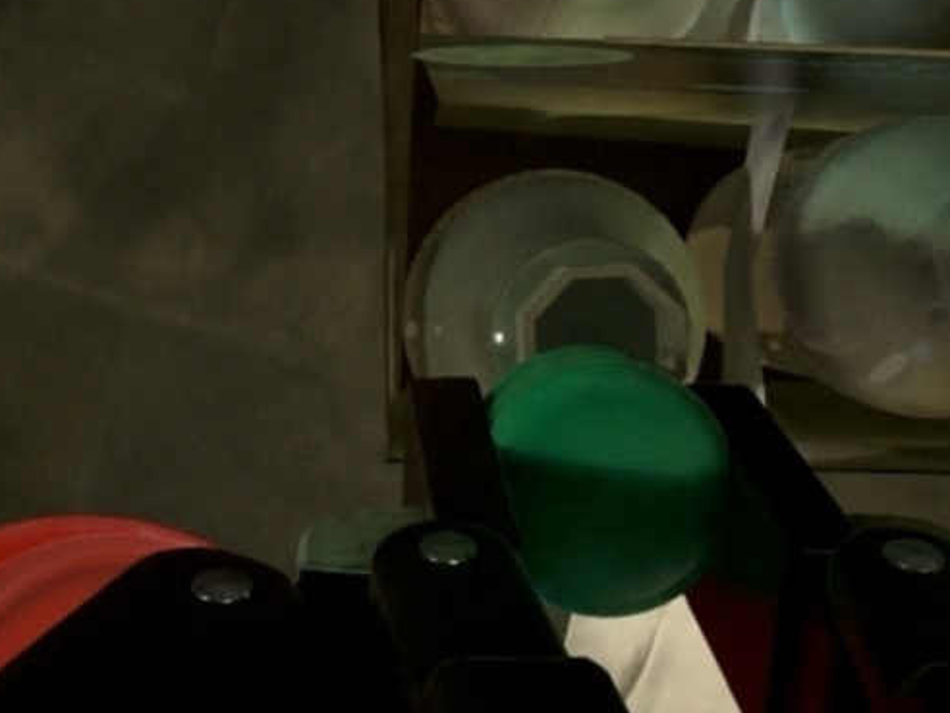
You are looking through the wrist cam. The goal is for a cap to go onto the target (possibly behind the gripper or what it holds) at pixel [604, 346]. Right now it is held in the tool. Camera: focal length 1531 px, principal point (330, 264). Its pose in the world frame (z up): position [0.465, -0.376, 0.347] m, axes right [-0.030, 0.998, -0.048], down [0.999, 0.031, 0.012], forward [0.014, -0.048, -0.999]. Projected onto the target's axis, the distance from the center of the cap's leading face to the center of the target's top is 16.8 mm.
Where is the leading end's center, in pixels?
(581, 462)
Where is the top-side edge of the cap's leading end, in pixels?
(582, 343)
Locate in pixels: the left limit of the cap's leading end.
(462, 462)
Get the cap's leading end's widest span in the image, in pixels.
238 px
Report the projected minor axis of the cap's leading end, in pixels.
233 px
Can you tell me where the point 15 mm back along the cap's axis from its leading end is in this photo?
(608, 490)
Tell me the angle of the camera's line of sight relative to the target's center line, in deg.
8°
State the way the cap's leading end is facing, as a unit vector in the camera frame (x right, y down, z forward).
[-0.01, -0.06, 1.00]
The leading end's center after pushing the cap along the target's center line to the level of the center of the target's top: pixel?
(565, 442)
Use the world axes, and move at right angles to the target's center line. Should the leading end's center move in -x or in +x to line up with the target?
-x
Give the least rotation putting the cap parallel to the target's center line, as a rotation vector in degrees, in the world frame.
[4, -2, 0]
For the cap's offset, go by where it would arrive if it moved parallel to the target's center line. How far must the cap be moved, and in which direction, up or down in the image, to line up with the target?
11 mm up
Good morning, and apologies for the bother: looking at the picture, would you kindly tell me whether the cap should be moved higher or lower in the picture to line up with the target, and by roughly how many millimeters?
Higher, by 11 mm
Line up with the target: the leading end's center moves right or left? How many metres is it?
right, 0.005 m
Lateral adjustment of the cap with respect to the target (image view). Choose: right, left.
Right
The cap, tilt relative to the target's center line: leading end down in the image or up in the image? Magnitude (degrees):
up, 3°
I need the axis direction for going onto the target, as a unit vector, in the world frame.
[0.00, 0.00, -1.00]
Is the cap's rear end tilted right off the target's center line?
yes
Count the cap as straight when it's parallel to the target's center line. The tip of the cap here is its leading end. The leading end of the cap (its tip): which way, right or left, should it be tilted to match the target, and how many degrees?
Right, 4°
